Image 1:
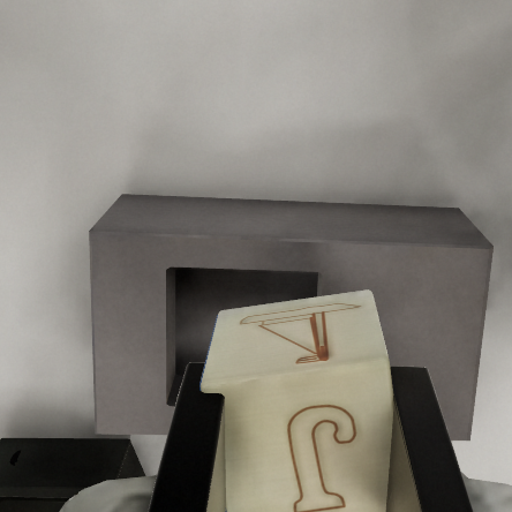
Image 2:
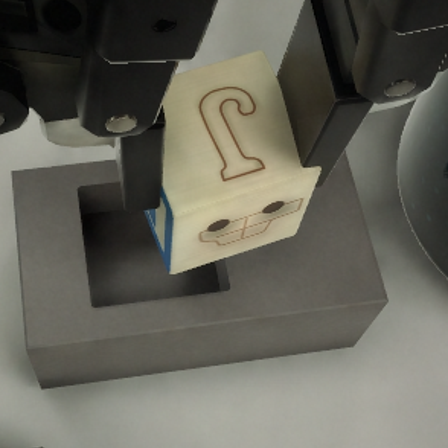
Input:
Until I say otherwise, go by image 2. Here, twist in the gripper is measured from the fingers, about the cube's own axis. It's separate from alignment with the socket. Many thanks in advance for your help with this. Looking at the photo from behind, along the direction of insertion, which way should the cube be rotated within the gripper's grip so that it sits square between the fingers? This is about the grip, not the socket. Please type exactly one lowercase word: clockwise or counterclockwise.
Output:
clockwise
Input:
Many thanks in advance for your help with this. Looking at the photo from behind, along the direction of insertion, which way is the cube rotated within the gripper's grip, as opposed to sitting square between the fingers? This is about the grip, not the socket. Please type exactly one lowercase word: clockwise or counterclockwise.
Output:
counterclockwise
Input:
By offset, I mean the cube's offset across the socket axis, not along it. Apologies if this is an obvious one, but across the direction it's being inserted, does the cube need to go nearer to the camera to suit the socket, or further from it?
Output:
nearer
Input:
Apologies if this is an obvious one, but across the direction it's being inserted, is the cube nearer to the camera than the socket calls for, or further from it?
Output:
further
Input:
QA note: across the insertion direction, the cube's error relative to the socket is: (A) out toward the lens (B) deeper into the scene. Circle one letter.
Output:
B
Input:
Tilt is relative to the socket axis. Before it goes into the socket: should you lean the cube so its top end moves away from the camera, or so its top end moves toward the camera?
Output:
away
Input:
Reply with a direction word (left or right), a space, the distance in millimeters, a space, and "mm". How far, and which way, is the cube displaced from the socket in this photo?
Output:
right 12.2 mm
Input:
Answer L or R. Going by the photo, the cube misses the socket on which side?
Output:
R
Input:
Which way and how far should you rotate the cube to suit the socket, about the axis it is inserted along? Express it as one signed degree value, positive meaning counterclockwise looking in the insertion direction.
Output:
-11.0°
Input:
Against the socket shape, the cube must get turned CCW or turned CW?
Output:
CW
